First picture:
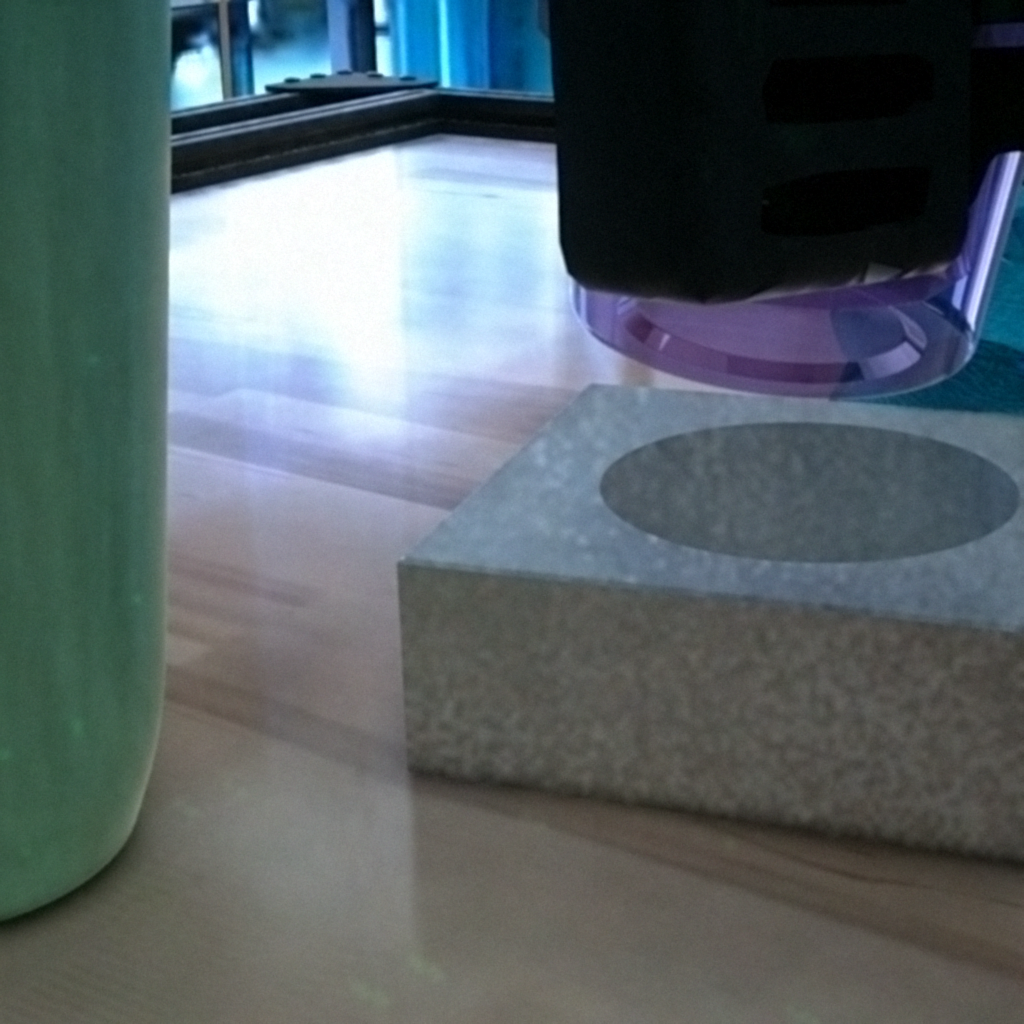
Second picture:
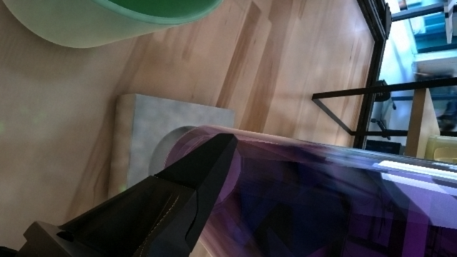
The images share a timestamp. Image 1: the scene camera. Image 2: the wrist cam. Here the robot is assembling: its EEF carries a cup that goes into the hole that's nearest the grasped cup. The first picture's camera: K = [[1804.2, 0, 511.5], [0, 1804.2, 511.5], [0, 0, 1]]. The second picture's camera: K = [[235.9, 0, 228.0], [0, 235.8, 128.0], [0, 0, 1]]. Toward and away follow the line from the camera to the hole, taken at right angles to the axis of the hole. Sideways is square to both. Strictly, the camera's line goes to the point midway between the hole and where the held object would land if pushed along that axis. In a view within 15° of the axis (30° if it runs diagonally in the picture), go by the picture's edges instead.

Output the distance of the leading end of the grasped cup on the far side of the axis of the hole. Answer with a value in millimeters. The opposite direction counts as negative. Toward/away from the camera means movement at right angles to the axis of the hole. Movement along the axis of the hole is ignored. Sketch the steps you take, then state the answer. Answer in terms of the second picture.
The second picture: leading end at (203, 167), hole at (187, 166)
The first picture: leading end at (770, 324), hole at (806, 485)
Let g be the gap along the axis, d the offset away from the second picture's camera, and s the offset downward in the second picture
s ≈ -3.1 mm
In the second picture it looks 10.2 mm out along the axis: 0.58 g + 0.81 d + 0.01 s = 10.2
In the first picture it looks 24.7 mm out along the axis: 0.94 g + 0.3 d - 0.15 s = 24.7
Solving: g = 28.2 mm, d = -7.6 mm
Answer: -7.6
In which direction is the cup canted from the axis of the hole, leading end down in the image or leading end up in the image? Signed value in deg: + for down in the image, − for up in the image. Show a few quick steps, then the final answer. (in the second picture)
Leading end at (203, 167)
50 mm back along its center line: (252, 196)
If it were straight, that would be at (257, 184)
The difference has a component of 12.8 px down in the image
At about 1.87 px/mm, that's 12.8 / 1.87 = 6.8 mm
Its back end leans asin(6.8 / 50) = 8° that way, so its leading end points up in the image
Answer: -8
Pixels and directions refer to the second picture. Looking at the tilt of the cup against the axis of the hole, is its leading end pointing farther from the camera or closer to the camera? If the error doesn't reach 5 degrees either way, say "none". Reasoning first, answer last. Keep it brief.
Leading end at (203, 167)
50 mm back along its center line: (252, 196)
If it were straight, that would be at (257, 184)
The difference has a component of 1.6 px closer to the camera
At about 1.13 px/mm, that's 1.6 / 1.13 = 1.4 mm
Its back end leans asin(1.4 / 50) = 2° that way, so its leading end points farther from the camera
Answer: none
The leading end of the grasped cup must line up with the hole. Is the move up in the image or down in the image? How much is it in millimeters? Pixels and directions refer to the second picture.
down, 3.1 mm
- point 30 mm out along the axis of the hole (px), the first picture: (812, 304)
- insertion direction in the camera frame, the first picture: [0.03, 0.94, 0.35]
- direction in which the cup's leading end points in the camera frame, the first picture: [-0.07, 0.89, 0.45]
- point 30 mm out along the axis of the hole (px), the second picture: (211, 174)
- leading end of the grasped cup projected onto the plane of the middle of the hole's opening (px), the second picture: (181, 160)
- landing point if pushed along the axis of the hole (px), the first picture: (766, 495)
